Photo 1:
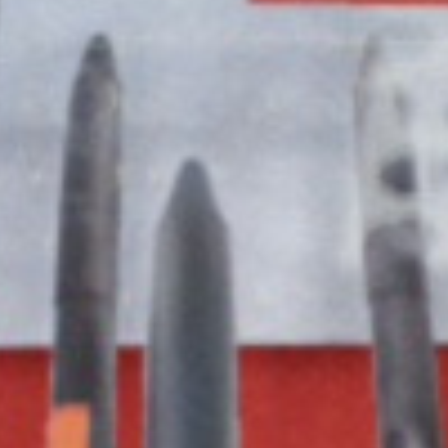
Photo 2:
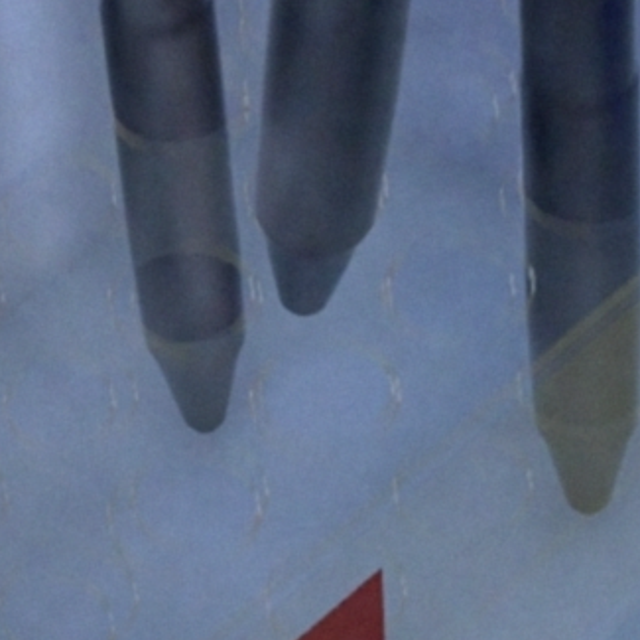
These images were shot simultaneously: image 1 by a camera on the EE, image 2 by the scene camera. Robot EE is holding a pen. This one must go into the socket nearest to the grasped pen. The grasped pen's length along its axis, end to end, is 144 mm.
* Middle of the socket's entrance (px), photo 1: [192, 101]
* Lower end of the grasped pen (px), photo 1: [192, 163]
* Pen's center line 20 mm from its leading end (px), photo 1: [191, 275]
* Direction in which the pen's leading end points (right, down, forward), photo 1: [-0.01, -0.80, 0.59]
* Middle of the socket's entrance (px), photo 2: [325, 391]
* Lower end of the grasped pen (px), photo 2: [302, 305]
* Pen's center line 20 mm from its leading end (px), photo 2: [321, 154]
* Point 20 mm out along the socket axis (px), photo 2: [320, 234]
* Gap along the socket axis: 9.1 mm
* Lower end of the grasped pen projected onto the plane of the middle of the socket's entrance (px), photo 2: [305, 375]
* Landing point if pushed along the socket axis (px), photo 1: [191, 113]
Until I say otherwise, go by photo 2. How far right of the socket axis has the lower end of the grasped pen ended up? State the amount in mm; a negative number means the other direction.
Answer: -1.7
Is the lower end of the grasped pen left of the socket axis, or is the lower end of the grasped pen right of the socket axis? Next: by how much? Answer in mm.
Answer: 1.7 mm left
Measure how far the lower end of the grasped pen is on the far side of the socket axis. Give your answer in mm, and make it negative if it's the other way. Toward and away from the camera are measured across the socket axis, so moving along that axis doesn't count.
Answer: 1.9
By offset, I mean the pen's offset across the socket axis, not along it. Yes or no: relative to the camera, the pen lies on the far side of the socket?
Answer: Yes
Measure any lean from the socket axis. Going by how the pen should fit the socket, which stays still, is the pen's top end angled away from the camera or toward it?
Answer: The top end is angled 4 degrees toward the camera.
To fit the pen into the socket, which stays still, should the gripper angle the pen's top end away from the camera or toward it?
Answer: Angle the top end 4 degrees away from the camera.
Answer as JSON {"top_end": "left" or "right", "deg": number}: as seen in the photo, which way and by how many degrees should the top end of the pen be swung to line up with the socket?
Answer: {"top_end": "left", "deg": 6}
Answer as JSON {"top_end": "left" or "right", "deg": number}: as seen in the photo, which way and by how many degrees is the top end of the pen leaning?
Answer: {"top_end": "right", "deg": 6}
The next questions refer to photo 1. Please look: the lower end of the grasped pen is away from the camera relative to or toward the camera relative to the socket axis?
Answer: Away
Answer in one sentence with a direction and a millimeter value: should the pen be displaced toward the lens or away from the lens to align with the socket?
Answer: It should be displaced 2.5 mm toward the lens.
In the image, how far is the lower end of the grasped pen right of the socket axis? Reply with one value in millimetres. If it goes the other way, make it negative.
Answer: -0.2
